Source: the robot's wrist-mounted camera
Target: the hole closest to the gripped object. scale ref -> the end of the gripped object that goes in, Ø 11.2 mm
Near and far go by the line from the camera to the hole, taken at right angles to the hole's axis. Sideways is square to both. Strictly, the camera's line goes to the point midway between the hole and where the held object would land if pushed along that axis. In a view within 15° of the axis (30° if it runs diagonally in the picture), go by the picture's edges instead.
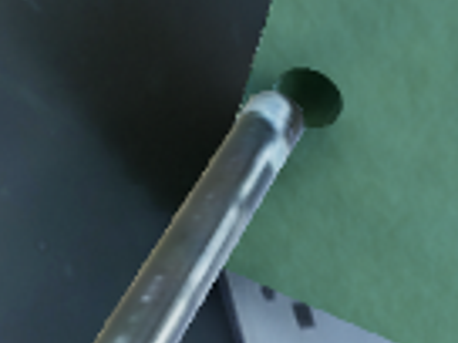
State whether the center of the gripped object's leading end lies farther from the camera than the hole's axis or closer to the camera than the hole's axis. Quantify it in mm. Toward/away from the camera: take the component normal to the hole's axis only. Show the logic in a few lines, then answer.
Leading end at [276, 115], hole at [308, 98]
Gap along the axis ≈ 3.1 mm
Pushed straight in, it lands at [281, 105]
Its miss has a component of 19.3 px farther from the camera
Scale that way ≈ 4.28 px/mm
Offset = 19.3 / 4.28 = 4.5 mm
=> farther, 4.5 mm

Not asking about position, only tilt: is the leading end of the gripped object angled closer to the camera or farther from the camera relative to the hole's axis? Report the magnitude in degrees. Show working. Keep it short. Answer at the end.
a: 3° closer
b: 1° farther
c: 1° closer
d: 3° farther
If it were straight, the gripped object would be seen about 42° from end-on
It's seen about 39° from end-on
Its tail end leans 42 - 39 = 3° closer to the camera, so its leading end points farther from the camera
=> d

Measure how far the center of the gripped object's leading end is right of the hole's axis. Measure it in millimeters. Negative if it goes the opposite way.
-3.4
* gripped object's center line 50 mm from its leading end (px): [168, 289]
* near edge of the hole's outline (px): [322, 73]
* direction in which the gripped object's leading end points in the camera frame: [0.34, -0.60, 0.73]
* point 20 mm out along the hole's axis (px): [270, 166]
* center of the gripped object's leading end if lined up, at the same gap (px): [302, 108]
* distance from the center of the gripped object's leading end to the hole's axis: 5.6 mm
